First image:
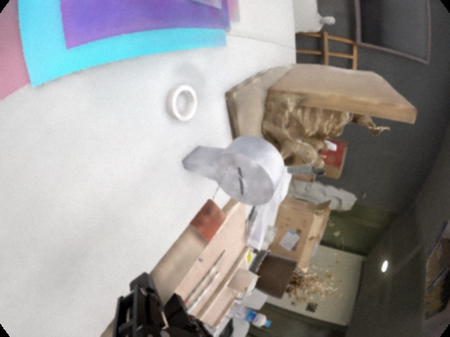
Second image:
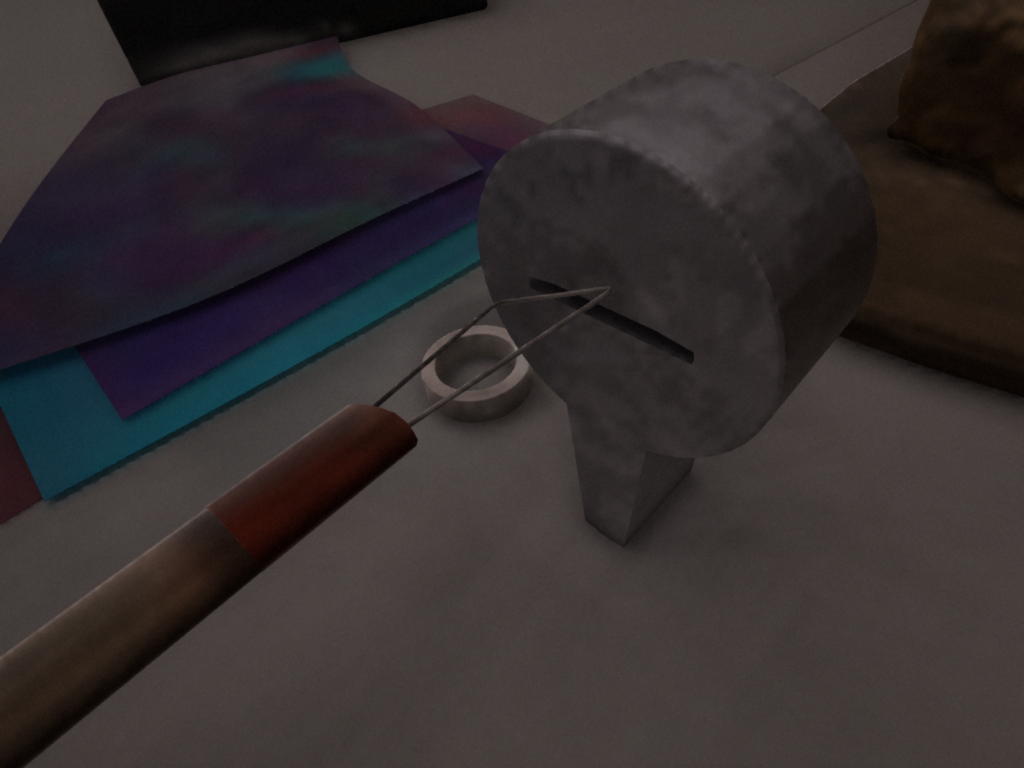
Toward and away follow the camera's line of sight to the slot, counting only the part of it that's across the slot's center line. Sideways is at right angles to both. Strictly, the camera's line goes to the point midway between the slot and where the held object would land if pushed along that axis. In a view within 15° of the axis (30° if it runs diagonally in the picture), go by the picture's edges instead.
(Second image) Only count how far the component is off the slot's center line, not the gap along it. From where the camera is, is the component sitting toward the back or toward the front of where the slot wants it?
back

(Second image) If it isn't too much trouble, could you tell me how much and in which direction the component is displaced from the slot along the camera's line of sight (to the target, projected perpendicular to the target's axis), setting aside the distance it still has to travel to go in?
6 mm away from the camera

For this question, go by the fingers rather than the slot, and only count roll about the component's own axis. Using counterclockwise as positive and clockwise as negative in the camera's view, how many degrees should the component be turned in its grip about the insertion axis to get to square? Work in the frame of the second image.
-7°

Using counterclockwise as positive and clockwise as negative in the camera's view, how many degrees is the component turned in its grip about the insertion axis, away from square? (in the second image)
+7°

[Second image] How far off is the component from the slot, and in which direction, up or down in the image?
11 mm up

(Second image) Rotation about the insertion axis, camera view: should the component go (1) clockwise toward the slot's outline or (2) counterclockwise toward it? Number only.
1

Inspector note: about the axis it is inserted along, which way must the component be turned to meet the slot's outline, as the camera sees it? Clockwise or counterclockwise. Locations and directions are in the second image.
clockwise

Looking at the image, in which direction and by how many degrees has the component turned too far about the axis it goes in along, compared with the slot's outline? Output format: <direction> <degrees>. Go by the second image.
counterclockwise 29
